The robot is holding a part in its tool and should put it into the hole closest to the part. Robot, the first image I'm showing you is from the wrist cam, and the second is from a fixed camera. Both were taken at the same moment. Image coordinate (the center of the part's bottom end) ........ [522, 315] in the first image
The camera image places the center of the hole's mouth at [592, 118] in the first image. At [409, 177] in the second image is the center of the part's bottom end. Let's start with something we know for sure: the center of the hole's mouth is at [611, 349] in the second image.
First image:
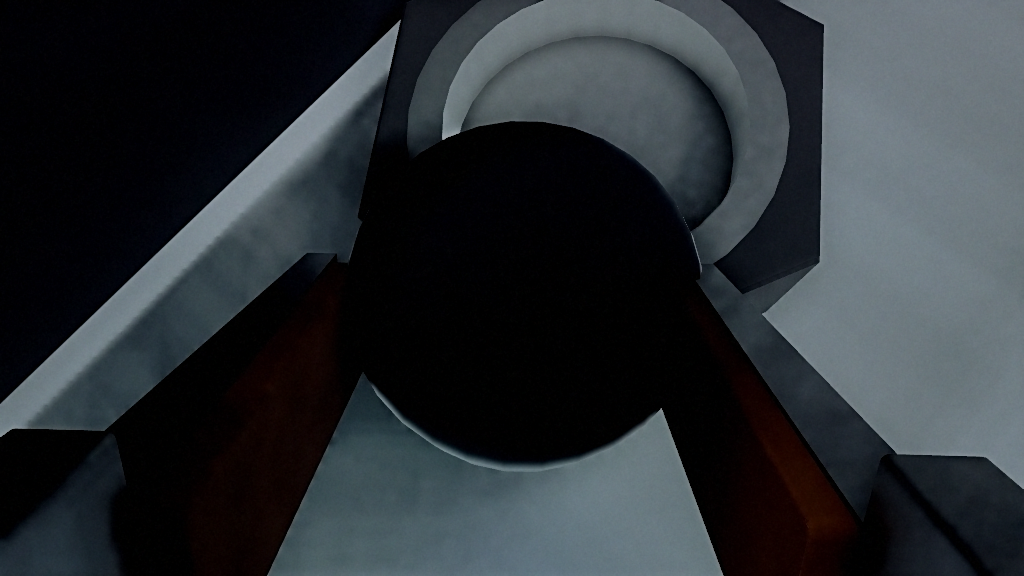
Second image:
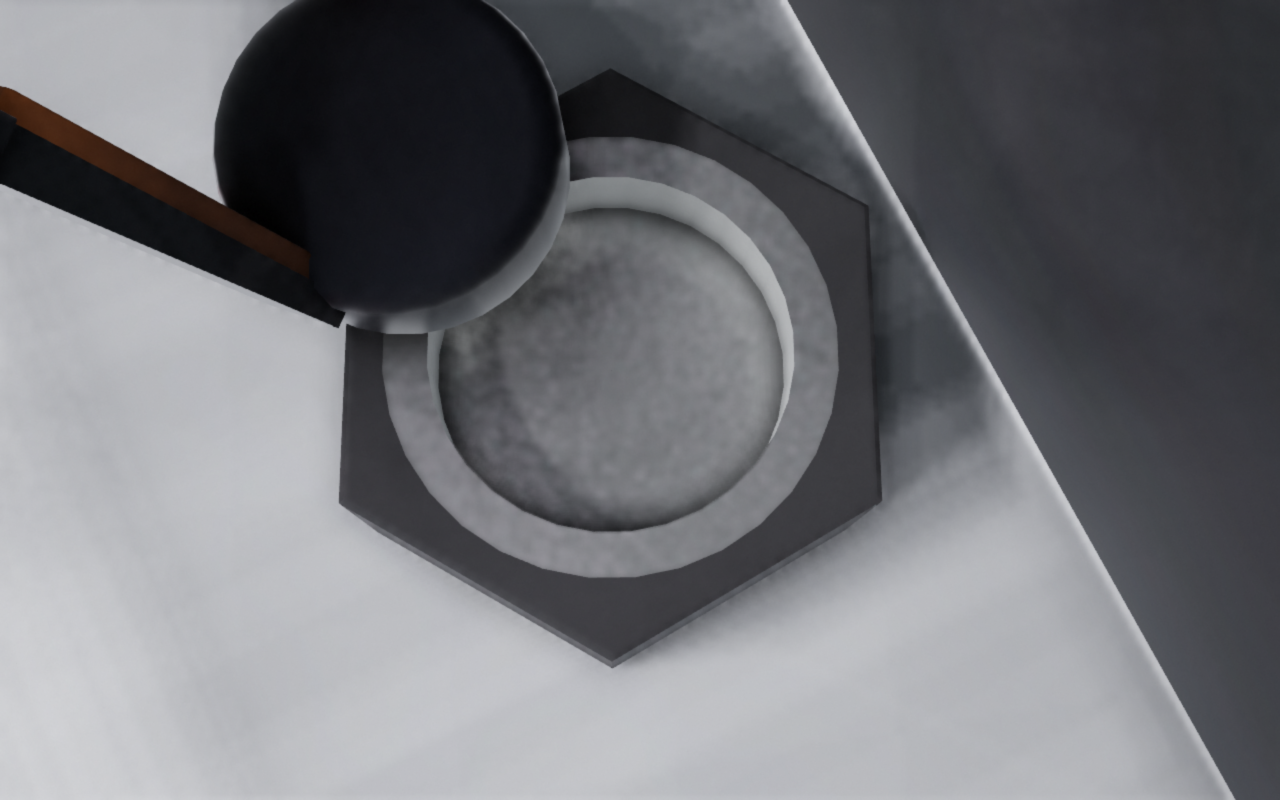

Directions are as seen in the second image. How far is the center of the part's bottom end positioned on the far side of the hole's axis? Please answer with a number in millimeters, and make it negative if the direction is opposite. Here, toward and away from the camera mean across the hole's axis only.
+28.9
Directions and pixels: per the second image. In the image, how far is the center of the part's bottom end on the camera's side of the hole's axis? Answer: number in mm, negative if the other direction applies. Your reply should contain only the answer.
-28.9
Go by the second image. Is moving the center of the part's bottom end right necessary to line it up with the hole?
Yes
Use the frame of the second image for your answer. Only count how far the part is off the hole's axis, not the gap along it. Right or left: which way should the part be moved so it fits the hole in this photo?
right
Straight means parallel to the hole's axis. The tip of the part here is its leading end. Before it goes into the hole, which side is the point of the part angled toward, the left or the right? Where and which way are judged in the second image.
It's angled toward the right.
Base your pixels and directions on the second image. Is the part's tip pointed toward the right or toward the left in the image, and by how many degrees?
Toward the right, 3°
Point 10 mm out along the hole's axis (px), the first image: [593, 83]
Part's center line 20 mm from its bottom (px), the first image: [525, 271]
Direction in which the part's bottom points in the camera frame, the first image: [0.00, 0.29, 0.96]
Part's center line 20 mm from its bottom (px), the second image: [380, 130]
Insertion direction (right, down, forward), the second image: [-0.02, 0.22, 0.98]
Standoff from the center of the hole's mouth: 4.3 mm
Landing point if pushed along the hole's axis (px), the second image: [414, 189]
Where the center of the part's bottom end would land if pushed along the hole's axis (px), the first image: [524, 322]
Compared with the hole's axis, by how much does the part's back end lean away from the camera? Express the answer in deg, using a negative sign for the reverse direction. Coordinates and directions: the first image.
0
